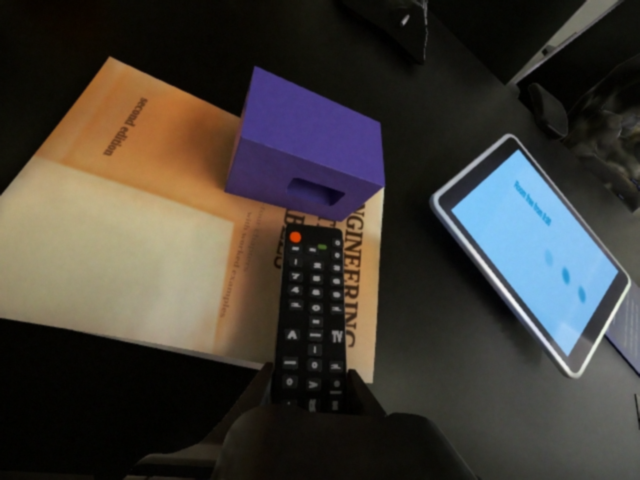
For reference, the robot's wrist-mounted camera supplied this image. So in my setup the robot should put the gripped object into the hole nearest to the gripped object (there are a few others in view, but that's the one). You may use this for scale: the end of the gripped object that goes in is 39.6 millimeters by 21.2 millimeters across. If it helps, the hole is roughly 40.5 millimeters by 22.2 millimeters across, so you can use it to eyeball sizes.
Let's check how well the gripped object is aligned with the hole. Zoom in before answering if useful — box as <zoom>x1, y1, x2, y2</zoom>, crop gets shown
<zoom>120, 110, 420, 410</zoom>
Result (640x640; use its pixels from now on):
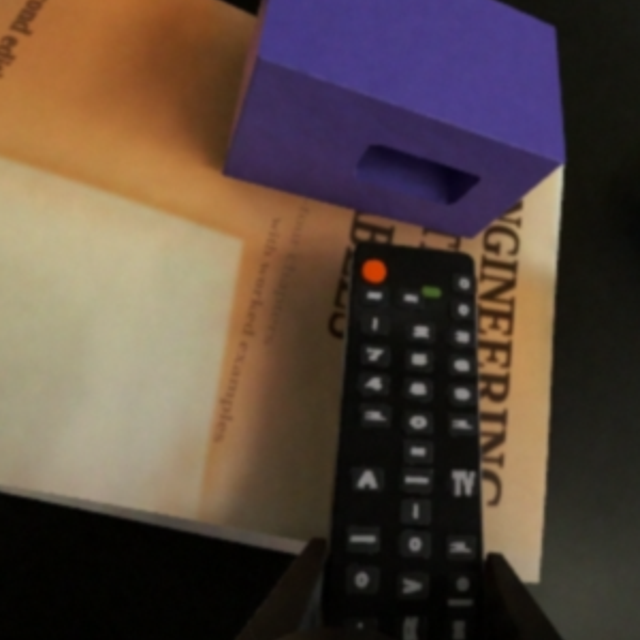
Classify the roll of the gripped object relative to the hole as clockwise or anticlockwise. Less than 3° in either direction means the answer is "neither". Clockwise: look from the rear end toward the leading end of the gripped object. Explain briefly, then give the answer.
Across its leading end, its midline runs from (354, 249) to (464, 262)
Matched to the hole, that would run from (357, 245) to (460, 266)
So it's rolled about 12° anticlockwise
Answer: Anticlockwise
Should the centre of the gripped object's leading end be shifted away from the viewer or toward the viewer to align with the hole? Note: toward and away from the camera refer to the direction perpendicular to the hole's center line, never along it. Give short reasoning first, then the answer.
Leading end at (410, 256), hole at (415, 177)
Gap along the axis ≈ 28.6 mm
Pushed straight in, it lands at (414, 182)
Its miss has a component of 5.3 px away from the viewer
Scale that way ≈ 1.65 px/mm
Offset = 5.3 / 1.65 = 3.2 mm
Answer: Toward
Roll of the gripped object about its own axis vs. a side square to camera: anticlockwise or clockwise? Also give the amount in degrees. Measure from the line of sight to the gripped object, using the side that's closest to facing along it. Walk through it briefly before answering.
Across its leading end, its midline runs from (354, 249) to (464, 262)
Square to the camera, that would run from (354, 254) to (467, 258)
So it's rolled about 12° clockwise
Answer: Clockwise, 12°
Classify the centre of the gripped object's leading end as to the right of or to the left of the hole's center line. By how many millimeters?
Left, 0.2 mm
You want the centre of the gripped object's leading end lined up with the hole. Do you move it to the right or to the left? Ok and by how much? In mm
Right, 0.2 mm
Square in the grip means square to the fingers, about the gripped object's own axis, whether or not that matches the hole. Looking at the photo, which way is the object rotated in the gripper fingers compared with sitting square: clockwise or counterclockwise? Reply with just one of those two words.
clockwise
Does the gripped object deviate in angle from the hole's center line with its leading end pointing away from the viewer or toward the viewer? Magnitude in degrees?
Toward, 4°
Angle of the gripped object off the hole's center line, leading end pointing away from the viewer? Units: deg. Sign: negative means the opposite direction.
-4
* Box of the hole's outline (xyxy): [354, 144, 481, 203]
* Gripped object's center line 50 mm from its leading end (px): (405, 412)
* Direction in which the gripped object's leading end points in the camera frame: [0.02, -0.94, 0.35]
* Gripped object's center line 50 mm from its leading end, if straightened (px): (403, 410)
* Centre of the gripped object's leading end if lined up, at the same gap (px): (411, 251)
